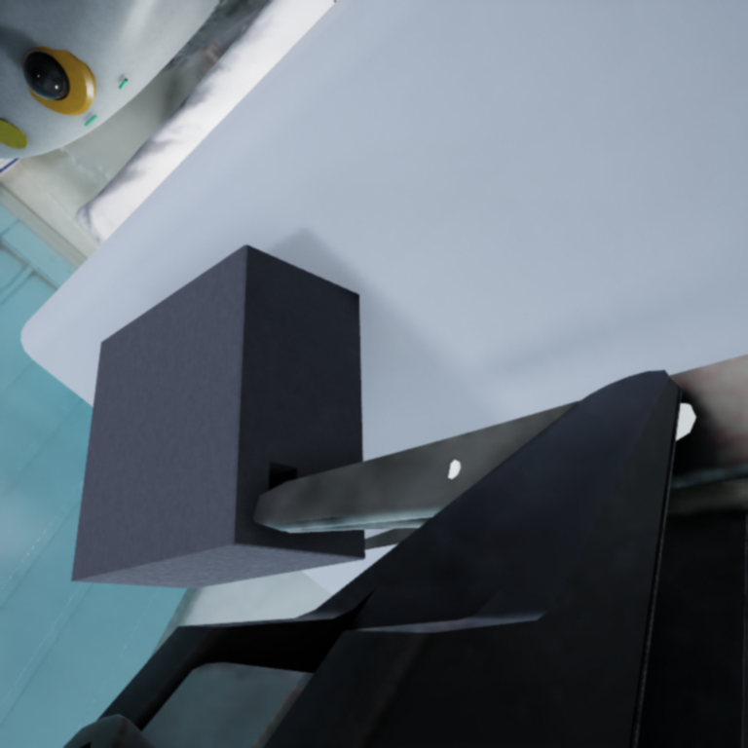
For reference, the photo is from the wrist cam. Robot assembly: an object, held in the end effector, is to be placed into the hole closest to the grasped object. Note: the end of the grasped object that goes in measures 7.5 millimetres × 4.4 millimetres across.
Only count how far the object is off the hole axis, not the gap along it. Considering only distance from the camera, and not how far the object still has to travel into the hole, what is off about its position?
It is too close to the camera

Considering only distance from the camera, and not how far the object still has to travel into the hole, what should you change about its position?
Move it farther from the camera

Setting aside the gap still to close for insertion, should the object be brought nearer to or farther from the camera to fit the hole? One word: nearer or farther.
farther

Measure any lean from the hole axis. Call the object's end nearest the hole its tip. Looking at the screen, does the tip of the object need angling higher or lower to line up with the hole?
Lower

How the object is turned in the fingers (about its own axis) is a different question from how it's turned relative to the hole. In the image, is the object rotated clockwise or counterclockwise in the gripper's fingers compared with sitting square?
counterclockwise

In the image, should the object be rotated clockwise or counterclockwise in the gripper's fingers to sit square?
clockwise

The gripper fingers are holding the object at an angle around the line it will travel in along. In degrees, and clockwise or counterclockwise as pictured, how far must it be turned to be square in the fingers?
27 degrees, clockwise

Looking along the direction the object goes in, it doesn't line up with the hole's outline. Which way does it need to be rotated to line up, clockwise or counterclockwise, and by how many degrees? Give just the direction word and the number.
counterclockwise 13

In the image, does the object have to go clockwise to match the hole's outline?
No.

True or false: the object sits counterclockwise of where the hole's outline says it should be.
False.

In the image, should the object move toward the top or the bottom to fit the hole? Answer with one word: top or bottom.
top

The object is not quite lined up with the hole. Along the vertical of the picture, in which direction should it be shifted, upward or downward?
Upward

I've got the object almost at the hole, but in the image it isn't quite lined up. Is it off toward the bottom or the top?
bottom

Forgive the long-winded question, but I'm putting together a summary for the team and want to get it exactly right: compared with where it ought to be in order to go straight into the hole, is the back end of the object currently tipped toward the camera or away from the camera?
Toward
